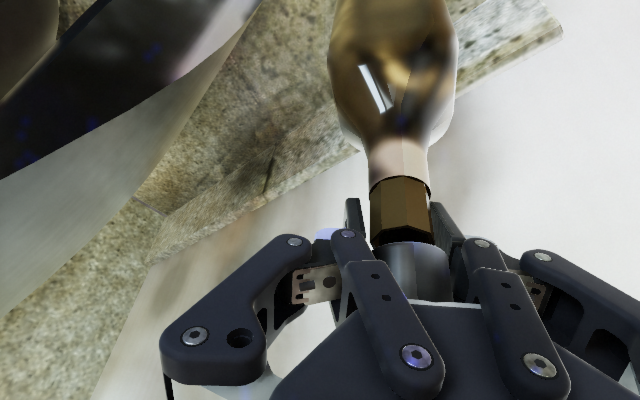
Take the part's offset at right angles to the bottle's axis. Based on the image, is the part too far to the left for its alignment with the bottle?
No

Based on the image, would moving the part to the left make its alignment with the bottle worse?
No

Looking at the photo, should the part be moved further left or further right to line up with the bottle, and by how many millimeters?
Further left, 0.9 mm

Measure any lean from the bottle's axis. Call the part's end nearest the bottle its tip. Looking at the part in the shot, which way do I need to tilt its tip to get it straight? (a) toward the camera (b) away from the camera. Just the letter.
b

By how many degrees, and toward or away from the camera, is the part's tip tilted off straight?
9 degrees, toward the camera.

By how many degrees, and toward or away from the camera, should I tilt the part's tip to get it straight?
9 degrees, away from the camera.
